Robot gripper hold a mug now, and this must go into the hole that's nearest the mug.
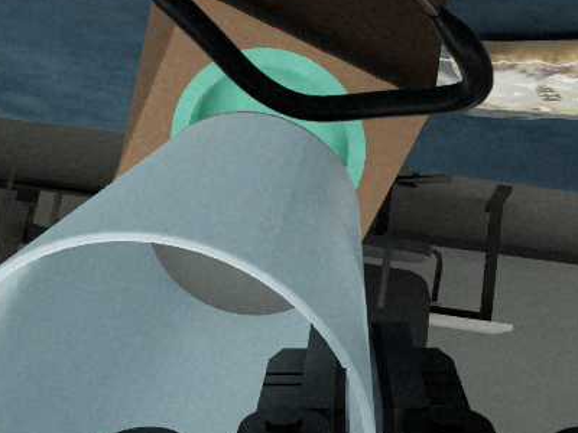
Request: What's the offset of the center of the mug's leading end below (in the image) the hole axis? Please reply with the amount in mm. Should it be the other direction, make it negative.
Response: -5.6

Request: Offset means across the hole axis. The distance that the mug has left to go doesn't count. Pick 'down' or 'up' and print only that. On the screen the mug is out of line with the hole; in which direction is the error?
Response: up

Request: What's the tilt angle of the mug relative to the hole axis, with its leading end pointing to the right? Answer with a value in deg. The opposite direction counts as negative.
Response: -3

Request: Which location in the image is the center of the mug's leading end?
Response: (249, 217)

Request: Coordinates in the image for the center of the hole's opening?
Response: (266, 146)

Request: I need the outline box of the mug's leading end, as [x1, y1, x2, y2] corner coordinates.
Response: [141, 110, 360, 316]

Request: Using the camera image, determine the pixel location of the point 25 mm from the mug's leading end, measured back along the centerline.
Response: (233, 252)

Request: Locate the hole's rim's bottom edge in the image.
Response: (267, 223)

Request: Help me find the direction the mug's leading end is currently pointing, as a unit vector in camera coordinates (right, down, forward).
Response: [0.10, -0.30, 0.95]

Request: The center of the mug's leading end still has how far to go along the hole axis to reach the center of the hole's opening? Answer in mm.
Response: 93.2 mm

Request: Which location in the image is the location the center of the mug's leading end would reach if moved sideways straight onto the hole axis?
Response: (200, 232)

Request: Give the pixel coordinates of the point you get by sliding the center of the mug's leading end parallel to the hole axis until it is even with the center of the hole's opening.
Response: (303, 134)

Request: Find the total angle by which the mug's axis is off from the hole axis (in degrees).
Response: 3 degrees
